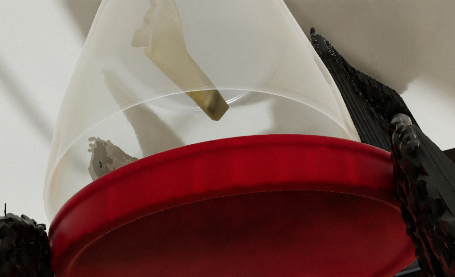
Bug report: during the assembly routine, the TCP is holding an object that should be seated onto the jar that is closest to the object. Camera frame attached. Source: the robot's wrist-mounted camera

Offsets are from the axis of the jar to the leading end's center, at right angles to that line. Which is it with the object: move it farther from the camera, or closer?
Move it closer to the camera, 1 mm.
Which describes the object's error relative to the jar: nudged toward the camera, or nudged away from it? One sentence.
It's nudged away from the camera.
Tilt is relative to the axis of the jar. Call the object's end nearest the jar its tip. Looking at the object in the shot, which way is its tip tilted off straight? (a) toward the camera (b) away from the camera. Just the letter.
a
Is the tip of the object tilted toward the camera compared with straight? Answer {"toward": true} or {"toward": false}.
{"toward": true}
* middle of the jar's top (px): [211, 210]
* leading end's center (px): [239, 238]
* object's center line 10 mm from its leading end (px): [244, 274]
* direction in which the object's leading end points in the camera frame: [-0.12, -0.81, 0.57]
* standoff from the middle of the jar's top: 10 mm
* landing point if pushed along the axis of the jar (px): [235, 208]
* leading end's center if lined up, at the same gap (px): [214, 240]
